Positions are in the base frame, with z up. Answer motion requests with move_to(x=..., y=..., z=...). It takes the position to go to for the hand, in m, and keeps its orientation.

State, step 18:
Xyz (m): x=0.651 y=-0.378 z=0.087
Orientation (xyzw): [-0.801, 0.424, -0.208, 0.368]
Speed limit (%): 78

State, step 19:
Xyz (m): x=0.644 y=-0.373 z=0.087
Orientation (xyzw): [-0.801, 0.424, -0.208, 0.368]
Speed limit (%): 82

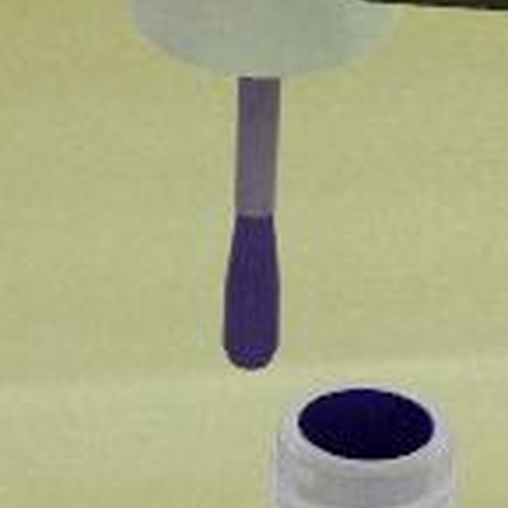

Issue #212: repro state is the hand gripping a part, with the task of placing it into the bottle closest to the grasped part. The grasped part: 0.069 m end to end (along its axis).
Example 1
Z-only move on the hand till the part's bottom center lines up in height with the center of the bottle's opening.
move_to(x=0.644, y=-0.373, z=0.084)
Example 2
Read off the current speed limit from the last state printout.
82%
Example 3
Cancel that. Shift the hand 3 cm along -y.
move_to(x=0.644, y=-0.403, z=0.087)
